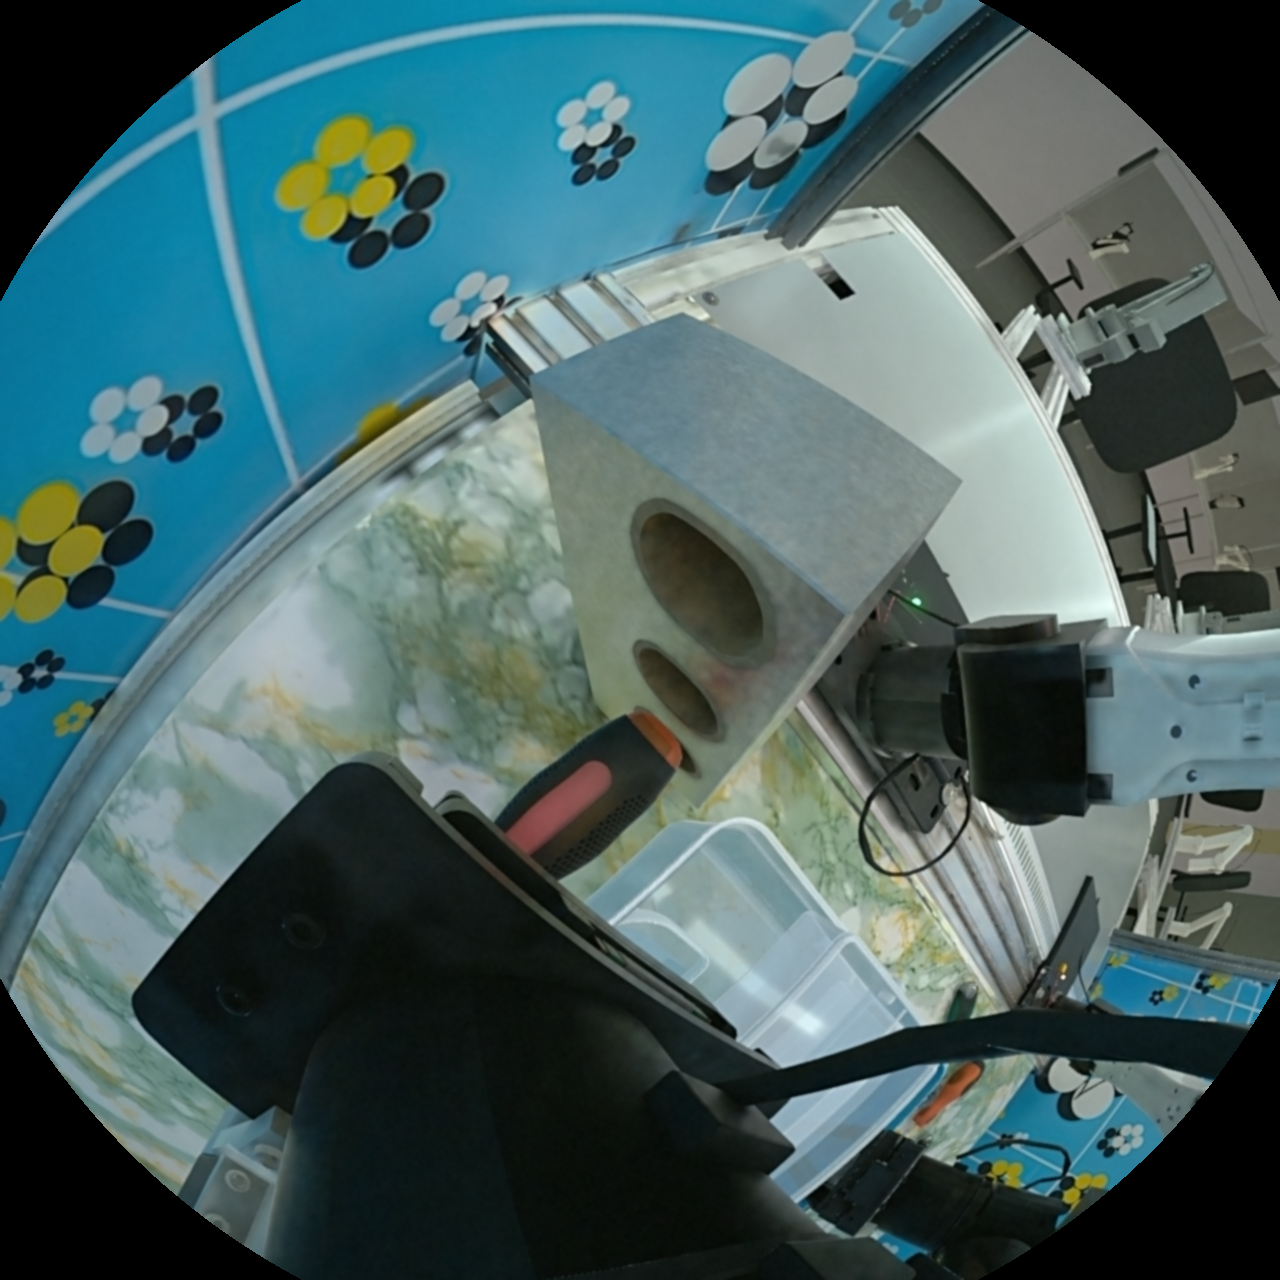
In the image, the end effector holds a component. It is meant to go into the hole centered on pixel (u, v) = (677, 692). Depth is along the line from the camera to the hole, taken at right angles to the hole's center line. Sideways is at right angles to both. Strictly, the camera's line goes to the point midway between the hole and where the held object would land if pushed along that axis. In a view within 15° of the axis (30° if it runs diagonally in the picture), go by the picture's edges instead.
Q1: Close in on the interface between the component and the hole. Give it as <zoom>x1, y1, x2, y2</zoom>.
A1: <zoom>390, 600, 710, 920</zoom>
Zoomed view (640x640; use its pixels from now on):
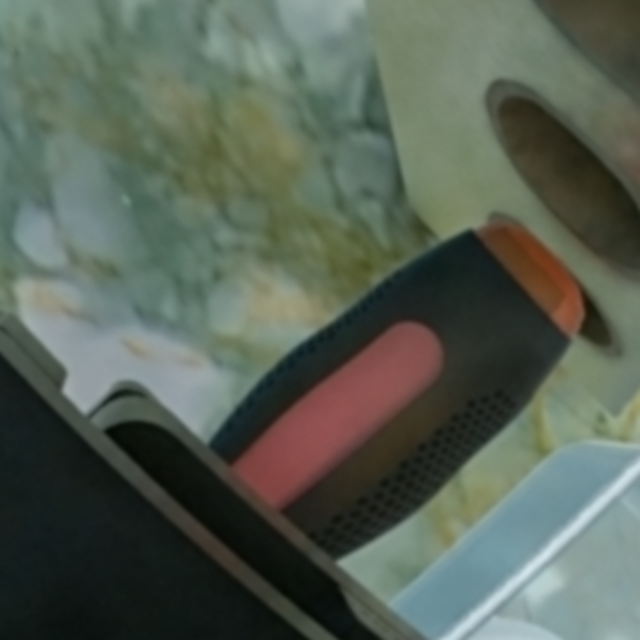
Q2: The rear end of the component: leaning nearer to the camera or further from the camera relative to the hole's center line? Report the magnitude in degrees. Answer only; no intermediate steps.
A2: 12° further
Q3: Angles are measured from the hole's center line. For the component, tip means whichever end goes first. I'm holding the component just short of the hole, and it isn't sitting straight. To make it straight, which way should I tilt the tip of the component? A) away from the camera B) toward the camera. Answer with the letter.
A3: A
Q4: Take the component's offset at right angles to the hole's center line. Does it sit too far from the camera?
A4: Yes.
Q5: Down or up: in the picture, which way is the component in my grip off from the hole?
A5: down
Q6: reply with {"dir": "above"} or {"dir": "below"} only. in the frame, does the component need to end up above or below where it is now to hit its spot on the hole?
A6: {"dir": "above"}
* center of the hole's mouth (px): (574, 185)
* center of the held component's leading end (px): (555, 255)
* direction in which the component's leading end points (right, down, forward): [0.75, -0.66, 0.11]
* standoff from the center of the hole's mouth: 3.5 mm
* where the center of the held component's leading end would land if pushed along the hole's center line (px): (572, 239)
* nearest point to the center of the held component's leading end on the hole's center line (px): (554, 203)
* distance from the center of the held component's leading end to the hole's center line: 19.1 mm
